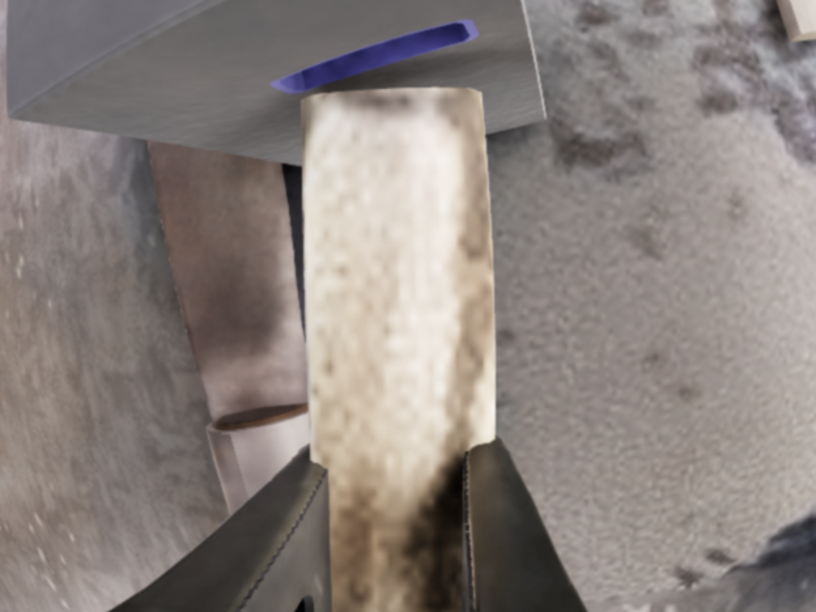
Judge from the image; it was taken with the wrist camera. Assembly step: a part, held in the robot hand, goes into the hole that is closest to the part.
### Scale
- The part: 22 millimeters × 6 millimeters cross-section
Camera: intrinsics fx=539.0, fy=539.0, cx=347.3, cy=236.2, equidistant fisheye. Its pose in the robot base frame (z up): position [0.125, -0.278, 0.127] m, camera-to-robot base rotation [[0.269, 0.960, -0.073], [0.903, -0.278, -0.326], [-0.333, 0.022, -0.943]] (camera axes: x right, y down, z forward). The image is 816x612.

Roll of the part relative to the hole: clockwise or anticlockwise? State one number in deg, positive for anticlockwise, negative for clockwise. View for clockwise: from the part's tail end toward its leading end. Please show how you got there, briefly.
Across its leading end, its midline runs from (303, 101) to (479, 94)
Matched to the hole, that would run from (312, 109) to (478, 84)
So it's rolled about 18° clockwise
So: -18

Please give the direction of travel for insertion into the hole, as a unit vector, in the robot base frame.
[-1.00, 0.09, 0.00]

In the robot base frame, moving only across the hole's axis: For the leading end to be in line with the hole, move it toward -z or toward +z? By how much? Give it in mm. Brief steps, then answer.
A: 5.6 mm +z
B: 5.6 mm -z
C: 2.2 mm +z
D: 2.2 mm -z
Move to the right ≈ -1.3 mm, along [0.08, 0.97, -0.21]
Move away from the viewer ≈ -5.4 mm, along [-0.02, -0.21, -0.98]
z: -1.3 × -0.21 + -5.4 × -0.98 = 5.6 mm
So: A

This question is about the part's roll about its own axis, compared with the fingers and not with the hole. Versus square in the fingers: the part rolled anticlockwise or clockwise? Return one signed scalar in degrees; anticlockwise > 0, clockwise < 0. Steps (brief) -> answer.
Across its leading end, its midline runs from (303, 101) to (479, 94)
Square in the fingers, that would run from (306, 105) to (480, 90)
So it's rolled about 7° clockwise
So: -7

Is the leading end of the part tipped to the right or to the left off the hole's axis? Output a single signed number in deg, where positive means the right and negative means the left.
9

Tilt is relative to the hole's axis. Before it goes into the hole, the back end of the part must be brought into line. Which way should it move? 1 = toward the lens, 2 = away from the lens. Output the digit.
2

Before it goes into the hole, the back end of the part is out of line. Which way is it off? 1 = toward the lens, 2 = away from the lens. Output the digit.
1

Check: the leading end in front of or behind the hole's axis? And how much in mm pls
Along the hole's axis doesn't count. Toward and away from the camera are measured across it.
Behind, 5.4 mm

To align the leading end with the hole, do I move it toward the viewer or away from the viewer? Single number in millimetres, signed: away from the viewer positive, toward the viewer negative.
-5.4

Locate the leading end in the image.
(391, 96)

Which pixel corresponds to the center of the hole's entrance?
(371, 57)

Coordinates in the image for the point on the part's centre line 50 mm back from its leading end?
(402, 499)

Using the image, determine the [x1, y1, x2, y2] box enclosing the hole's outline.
[278, 23, 468, 90]

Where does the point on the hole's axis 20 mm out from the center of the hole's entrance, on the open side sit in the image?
(407, 226)

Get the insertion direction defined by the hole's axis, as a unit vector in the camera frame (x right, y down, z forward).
[-0.19, -0.98, 0.05]

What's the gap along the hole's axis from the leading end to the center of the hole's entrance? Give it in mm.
3.6 mm

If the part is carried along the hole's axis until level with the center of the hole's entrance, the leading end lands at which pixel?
(385, 70)
